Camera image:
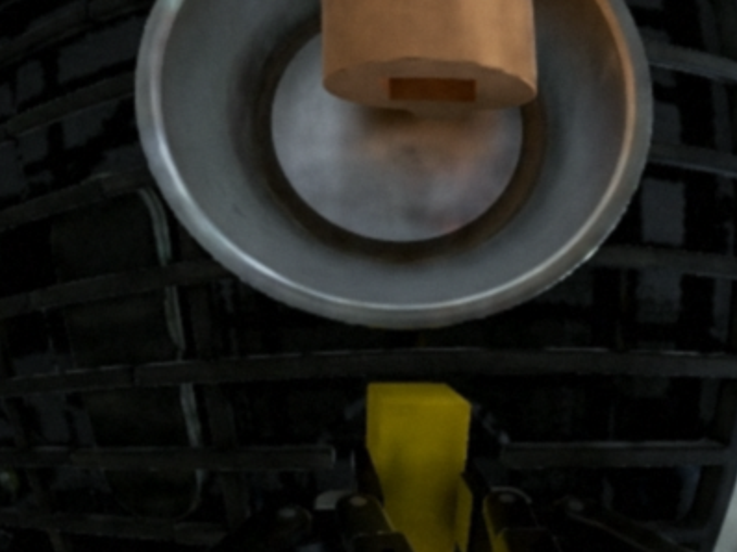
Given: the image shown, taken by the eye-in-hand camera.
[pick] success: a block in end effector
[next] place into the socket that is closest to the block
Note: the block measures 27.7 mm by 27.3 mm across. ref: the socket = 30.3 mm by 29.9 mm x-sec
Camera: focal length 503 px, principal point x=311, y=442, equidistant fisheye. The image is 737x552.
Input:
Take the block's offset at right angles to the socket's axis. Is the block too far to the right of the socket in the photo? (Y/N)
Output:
N

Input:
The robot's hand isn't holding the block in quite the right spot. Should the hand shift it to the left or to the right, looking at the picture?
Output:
It should shift it to the right.

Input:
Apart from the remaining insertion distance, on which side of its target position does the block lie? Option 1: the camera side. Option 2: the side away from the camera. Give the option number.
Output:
1

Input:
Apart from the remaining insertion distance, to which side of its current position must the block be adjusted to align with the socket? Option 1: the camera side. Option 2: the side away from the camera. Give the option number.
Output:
2

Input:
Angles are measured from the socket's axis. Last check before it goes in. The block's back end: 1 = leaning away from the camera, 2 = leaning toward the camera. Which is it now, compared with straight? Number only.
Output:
2
